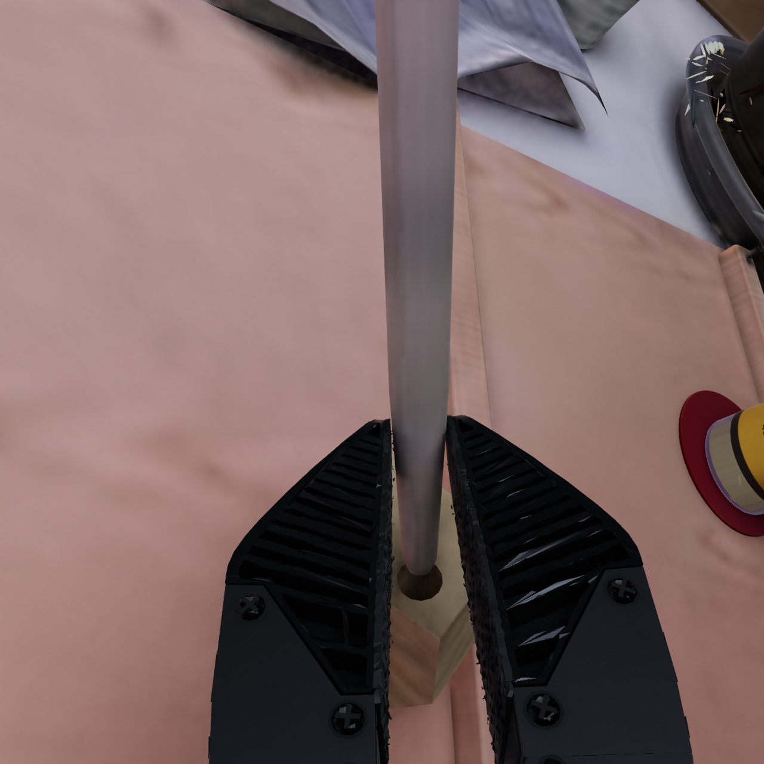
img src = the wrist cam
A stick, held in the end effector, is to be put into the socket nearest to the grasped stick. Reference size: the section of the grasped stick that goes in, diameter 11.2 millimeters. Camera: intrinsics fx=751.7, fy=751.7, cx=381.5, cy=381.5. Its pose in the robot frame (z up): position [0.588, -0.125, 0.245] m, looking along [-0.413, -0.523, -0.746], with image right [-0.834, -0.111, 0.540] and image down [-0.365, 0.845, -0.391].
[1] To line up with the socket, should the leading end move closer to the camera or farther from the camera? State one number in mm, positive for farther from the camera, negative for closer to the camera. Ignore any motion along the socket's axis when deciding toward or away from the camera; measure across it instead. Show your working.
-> Leading end at [419, 565], socket at [419, 579]
Gap along the axis ≈ 6.8 mm
Pushed straight in, it lands at [418, 578]
Its miss has a component of 0.5 px farther from the camera
Scale that way ≈ 3.46 px/mm
Offset = 0.5 / 3.46 = 0.1 mm
Answer: -0.1
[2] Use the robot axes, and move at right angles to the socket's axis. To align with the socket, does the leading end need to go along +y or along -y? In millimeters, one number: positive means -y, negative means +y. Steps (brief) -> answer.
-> Move right ≈ 0.3 mm, along [-0.83, -0.02, 0.56]
Move farther from the camera ≈ -0.2 mm, along [-0.09, -0.98, -0.17]
y: 0.3 × -0.02 + -0.2 × -0.98 = 0.2 mm
Answer: -0.2
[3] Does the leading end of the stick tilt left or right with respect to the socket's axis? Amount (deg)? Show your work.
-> Leading end at [419, 565]
50 mm back along its center line: [418, 419]
If it were straight, that would be at [427, 443]
The difference has a component of 10.3 px left
At about 4.75 px/mm, that's 10.3 / 4.75 = 2.2 mm
Its back end leans asin(2.2 / 50) = 3° that way, so its leading end points right
Answer: Right, 3°
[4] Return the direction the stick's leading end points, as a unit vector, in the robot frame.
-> [-0.57, 0.33, -0.75]
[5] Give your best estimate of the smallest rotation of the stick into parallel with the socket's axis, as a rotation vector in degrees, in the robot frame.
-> [-7, -3, 4]
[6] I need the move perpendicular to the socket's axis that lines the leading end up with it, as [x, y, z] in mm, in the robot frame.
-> [-0.2, 0.2, 0.2]
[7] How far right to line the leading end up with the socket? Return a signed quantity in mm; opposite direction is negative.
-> +0.3
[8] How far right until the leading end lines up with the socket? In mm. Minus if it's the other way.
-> +0.3
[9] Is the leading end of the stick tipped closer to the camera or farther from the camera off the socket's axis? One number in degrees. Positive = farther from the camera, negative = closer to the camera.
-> -8
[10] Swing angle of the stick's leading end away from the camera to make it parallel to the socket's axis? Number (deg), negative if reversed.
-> +8
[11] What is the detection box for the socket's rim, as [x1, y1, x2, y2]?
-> [397, 559, 442, 600]
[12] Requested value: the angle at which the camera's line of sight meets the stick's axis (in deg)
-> 38°
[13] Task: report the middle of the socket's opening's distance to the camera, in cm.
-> 20.4 cm
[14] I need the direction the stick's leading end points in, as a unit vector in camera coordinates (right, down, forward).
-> [0.03, 0.78, 0.62]
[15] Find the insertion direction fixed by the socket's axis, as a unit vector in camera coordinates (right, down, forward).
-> [0.00, 0.68, 0.73]
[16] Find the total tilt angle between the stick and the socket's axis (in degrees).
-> 8°
